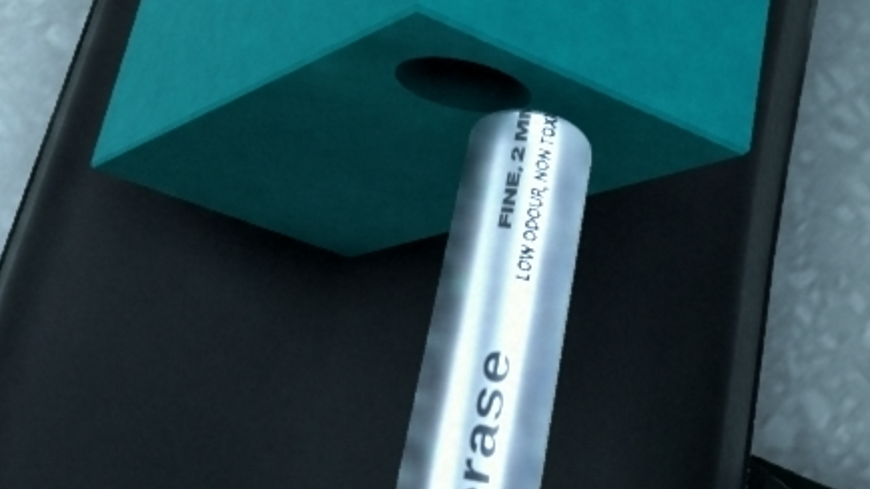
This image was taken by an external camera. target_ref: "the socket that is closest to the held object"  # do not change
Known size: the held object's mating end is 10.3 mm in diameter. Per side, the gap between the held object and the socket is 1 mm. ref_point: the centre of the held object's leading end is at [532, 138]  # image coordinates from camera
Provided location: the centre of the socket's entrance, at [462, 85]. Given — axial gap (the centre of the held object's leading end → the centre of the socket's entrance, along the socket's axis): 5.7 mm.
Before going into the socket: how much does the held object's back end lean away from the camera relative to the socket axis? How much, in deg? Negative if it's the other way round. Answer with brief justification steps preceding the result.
If it were straight, the held object would be seen about 71° from end-on
It's seen about 59° from end-on
Its back end leans 71 - 59 = 12° towards the camera, so its leading end points away from the camera
=> -12
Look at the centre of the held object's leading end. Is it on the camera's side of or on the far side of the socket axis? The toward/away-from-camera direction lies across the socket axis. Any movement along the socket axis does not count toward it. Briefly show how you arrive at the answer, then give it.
Leading end at [532, 138], socket at [462, 85]
Gap along the axis ≈ 5.7 mm
Pushed straight in, it lands at [544, 75]
Its miss has a component of 26.2 px towards the camera
Scale that way ≈ 4.18 px/mm
Offset = 26.2 / 4.18 = 6.3 mm
=> camera's side
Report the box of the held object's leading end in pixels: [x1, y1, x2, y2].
[471, 104, 593, 170]
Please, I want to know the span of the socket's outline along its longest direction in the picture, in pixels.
139
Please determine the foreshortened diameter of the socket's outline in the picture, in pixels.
49
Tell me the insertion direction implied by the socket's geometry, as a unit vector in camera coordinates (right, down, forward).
[0.18, -0.90, 0.40]
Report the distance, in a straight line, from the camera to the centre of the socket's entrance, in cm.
14.3 cm
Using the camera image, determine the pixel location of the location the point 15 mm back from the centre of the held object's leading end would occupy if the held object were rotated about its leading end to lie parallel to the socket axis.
[498, 312]
